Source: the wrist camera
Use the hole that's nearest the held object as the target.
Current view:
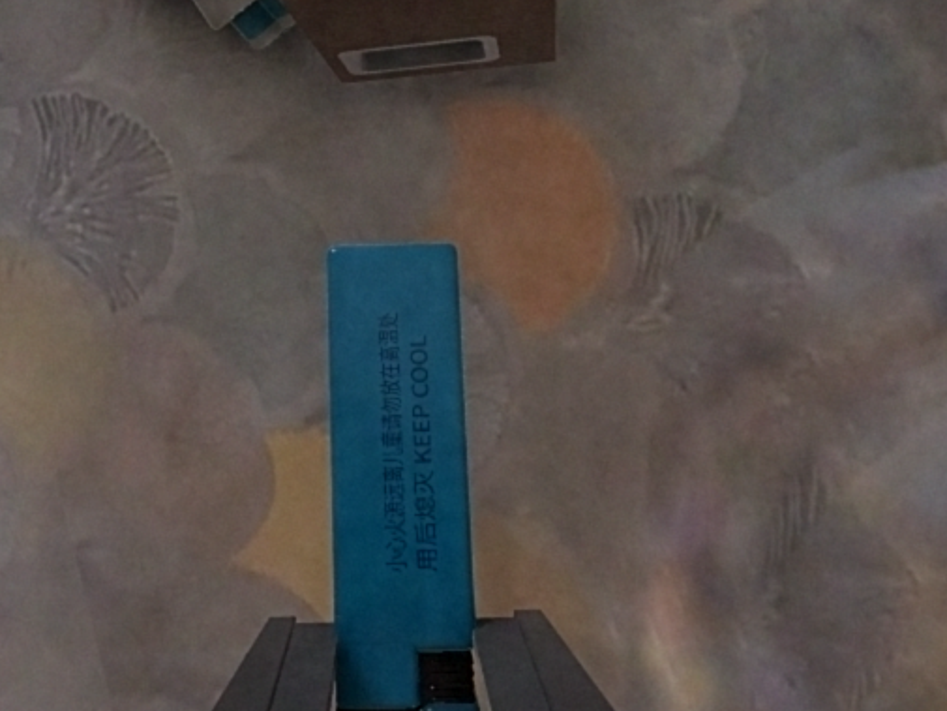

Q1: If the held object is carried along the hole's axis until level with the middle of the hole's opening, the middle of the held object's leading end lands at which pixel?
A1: (380, 59)

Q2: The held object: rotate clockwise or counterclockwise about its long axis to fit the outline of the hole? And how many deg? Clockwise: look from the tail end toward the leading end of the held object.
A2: 9° counterclockwise

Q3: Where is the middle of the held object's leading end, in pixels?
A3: (391, 244)

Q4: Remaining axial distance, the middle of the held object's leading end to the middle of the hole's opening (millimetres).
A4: 35.6 mm

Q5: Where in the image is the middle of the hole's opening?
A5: (419, 56)

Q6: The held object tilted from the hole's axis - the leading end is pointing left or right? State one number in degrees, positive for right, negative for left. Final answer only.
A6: 1

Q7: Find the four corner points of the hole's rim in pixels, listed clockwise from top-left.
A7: (350, 53), (481, 38), (486, 59), (363, 72)

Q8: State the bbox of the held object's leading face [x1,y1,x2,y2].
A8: [325, 241, 457, 247]

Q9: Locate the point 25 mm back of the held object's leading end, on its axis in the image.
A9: (396, 389)

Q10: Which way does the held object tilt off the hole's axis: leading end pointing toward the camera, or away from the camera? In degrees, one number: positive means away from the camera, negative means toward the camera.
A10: -5

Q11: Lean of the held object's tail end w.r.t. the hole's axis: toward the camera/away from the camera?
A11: away

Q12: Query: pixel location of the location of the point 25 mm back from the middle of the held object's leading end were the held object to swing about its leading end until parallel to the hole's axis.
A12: (399, 389)
